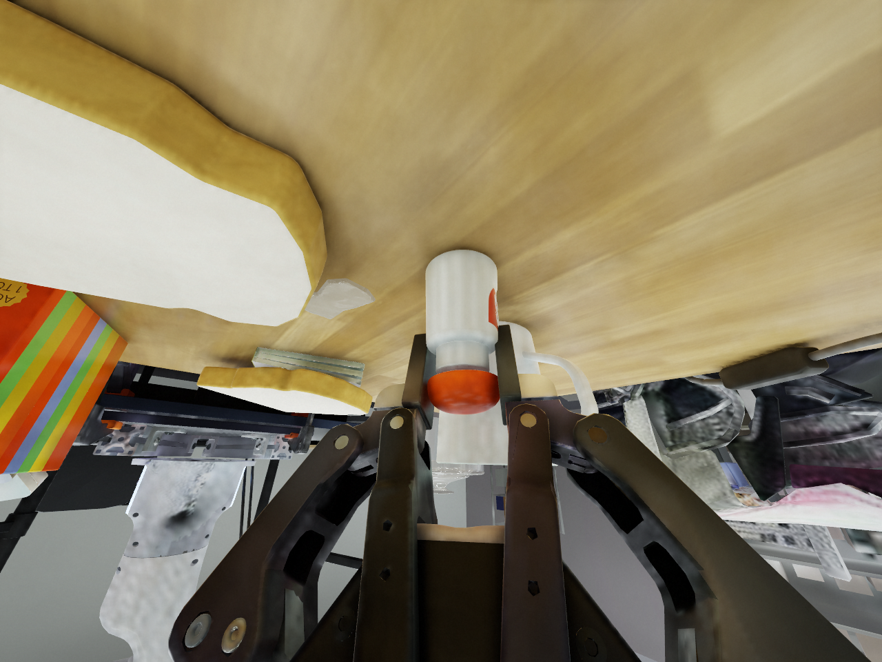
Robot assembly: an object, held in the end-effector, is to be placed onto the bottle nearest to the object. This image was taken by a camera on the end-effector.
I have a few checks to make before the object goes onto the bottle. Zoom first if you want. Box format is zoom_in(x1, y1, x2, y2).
zoom_in(410, 340, 520, 450)
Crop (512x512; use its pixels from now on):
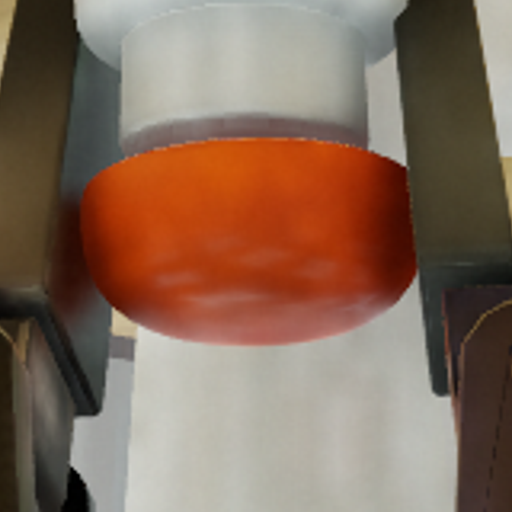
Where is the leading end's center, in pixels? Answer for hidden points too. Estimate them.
(249, 194)
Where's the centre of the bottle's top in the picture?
(244, 154)
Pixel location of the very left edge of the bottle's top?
(118, 154)
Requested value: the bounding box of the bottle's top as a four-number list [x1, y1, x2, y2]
[121, 115, 370, 187]
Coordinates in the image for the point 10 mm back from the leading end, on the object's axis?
(254, 308)
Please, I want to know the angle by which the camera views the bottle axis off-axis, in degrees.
73°
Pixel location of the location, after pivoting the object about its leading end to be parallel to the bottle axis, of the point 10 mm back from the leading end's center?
(251, 310)
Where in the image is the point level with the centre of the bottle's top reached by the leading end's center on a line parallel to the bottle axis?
(249, 160)
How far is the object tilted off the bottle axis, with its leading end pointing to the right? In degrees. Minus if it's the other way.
-1
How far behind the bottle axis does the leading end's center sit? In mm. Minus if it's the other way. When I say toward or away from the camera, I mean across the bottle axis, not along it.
1.8
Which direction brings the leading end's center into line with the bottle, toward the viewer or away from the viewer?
toward
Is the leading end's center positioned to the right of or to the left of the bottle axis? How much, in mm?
right, 0.4 mm
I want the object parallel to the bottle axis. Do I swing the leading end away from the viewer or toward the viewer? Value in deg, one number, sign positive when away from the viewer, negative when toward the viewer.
-3
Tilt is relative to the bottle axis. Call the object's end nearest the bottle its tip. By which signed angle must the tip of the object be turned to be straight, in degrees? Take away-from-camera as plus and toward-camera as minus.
-3°
